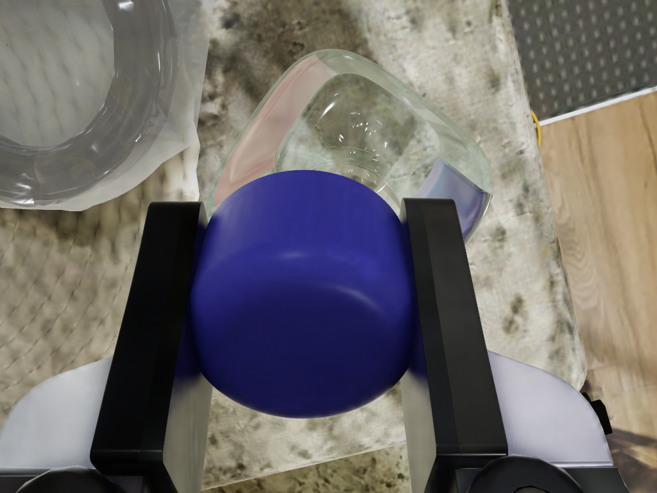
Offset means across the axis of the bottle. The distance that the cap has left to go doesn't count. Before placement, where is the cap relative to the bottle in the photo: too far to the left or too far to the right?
It's too far to the left.

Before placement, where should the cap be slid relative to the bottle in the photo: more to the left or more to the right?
It should be slid more to the right.

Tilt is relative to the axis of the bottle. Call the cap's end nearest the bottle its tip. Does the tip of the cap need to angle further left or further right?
Further right

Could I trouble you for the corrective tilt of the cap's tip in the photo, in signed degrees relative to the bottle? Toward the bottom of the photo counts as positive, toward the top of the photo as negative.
+22°

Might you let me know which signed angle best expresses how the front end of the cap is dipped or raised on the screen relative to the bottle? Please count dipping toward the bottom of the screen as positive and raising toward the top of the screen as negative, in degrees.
-22°

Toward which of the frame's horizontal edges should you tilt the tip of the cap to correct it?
Toward the bottom edge
